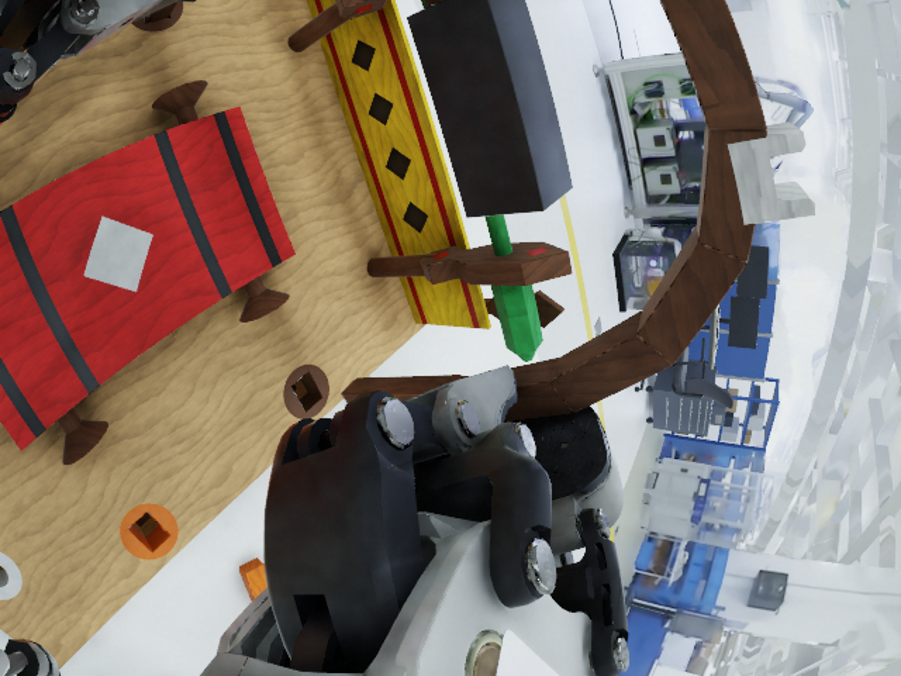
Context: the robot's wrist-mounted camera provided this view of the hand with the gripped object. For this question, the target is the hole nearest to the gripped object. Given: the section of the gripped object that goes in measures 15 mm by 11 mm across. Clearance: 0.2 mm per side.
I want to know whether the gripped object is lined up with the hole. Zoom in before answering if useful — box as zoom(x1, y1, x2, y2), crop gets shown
zoom(250, 310, 400, 460)
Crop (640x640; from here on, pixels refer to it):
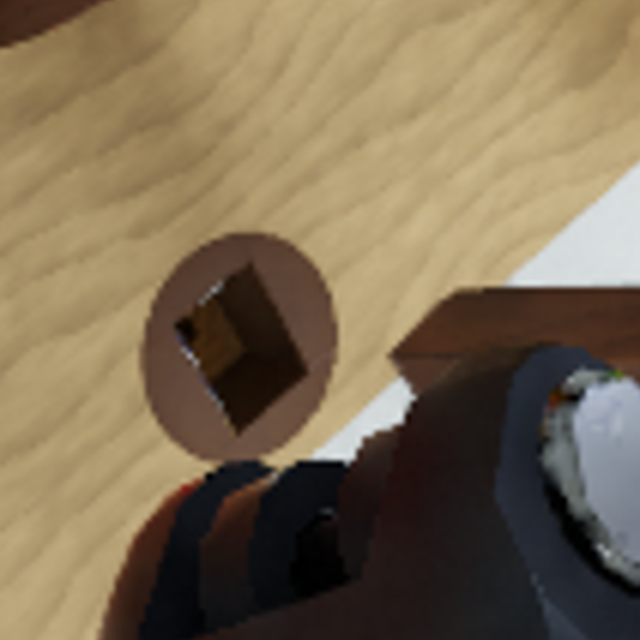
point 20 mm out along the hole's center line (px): (342, 381)
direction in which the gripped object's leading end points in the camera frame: [-0.77, 0.09, 0.63]
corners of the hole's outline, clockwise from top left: (176, 325), (250, 265), (306, 371), (236, 431)
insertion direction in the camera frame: [-0.79, -0.08, 0.60]
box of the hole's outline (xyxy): [176, 265, 306, 431]
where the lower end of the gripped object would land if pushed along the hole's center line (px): (275, 325)

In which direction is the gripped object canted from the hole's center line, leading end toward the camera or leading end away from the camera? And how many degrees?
away, 5°
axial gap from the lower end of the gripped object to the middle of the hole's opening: 31 mm

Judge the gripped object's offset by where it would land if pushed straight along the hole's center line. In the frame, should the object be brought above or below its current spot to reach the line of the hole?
Below

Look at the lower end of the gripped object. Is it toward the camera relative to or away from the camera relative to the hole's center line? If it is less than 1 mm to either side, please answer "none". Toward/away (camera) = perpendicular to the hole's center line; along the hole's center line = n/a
away

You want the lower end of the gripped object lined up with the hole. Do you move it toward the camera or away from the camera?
toward

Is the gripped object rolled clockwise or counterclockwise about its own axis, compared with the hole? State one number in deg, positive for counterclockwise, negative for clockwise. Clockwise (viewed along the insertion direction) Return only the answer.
+4
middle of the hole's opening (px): (242, 349)
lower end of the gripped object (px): (441, 374)
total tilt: 10°
